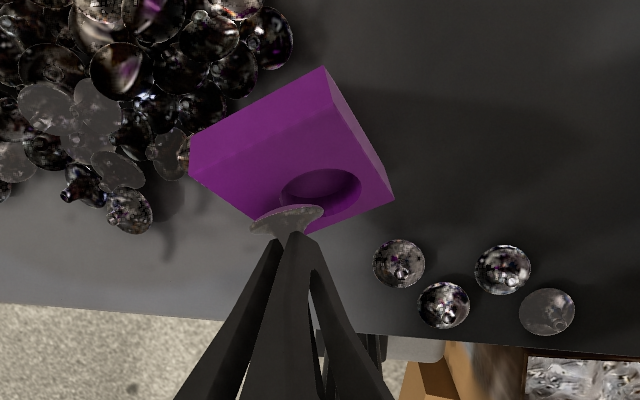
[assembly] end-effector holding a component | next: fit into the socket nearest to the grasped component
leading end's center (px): [283, 208]
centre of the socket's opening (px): [321, 195]
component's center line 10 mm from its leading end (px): [290, 232]
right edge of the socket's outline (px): [361, 189]
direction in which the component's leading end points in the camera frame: [-0.27, -0.94, 0.22]
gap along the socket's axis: 4.4 mm
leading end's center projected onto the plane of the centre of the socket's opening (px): [282, 199]
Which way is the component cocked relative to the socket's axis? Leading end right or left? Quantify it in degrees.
left, 6 deg
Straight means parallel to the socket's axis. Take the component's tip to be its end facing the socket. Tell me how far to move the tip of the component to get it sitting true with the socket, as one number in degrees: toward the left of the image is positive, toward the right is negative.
-6°
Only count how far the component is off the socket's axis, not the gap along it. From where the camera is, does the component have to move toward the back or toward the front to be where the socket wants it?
back
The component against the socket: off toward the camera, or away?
toward the camera
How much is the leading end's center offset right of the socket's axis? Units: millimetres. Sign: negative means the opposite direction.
-15.6
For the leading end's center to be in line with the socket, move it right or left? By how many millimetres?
right, 15.6 mm
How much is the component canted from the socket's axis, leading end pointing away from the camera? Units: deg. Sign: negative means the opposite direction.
-21
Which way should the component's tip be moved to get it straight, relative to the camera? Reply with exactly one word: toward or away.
away
